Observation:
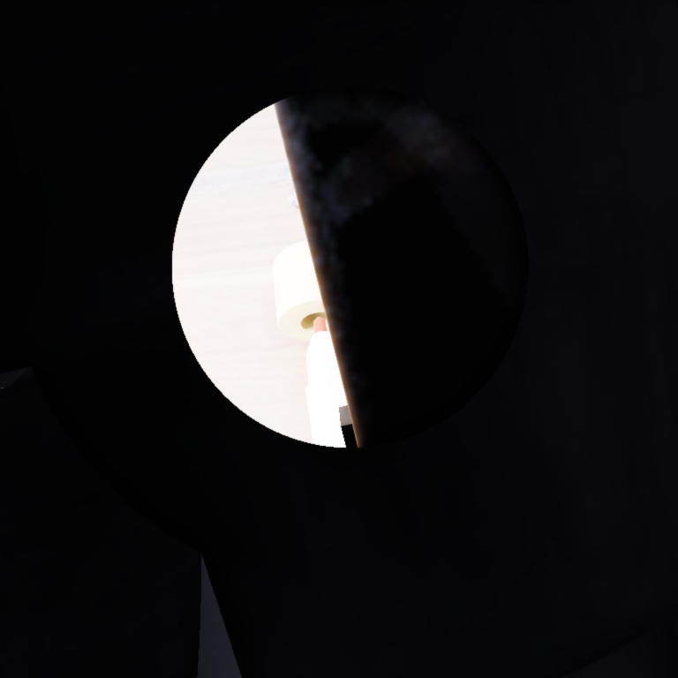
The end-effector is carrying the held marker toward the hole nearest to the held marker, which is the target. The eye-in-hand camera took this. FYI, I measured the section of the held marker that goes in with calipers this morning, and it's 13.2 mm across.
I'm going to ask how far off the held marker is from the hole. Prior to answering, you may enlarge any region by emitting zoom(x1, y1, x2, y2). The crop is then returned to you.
zoom(230, 270, 420, 460)
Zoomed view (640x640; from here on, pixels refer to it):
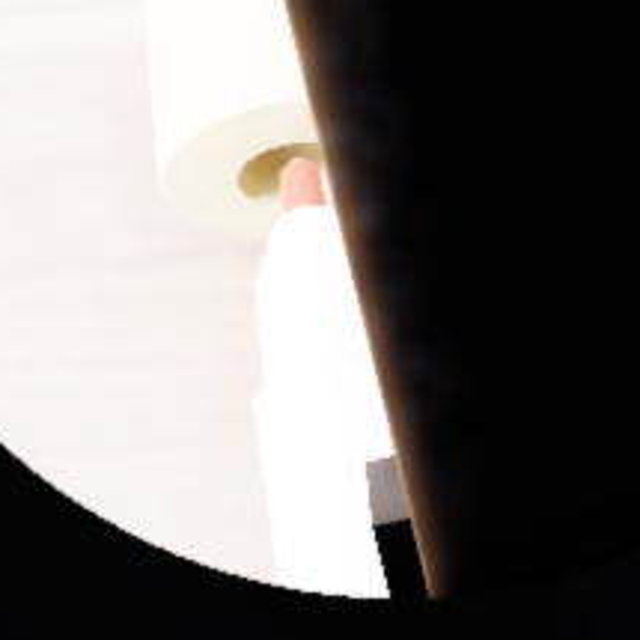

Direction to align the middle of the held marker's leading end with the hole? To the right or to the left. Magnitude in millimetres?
0.0 mm

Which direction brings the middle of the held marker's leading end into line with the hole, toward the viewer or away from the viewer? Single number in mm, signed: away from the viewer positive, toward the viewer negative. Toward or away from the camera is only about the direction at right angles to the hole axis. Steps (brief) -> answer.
Leading end at [296, 157], hole at [299, 175]
Gap along the axis ≈ 3.3 mm
Pushed straight in, it lands at [293, 131]
Its miss has a component of 44.0 px toward the viewer
Scale that way ≈ 4.57 px/mm
Offset = 44.0 / 4.57 = 9.6 mm
Answer: +9.6

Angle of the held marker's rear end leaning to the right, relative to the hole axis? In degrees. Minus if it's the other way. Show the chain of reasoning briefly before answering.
Leading end at [296, 157]
30 mm back along its center line: [342, 417]
If it were straight, that would be at [332, 421]
The difference has a component of 9.7 px to the right
At about 10.34 px/mm, that's 9.7 / 10.34 = 0.9 mm
Its rear end leans asin(0.9 / 30) = 2° that way, so its leading end points to the left
Answer: +2

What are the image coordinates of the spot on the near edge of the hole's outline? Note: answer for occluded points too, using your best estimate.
[294, 143]

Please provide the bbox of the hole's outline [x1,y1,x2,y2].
[237, 142, 360, 205]

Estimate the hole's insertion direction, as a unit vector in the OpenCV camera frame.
[-0.14, -0.88, 0.45]
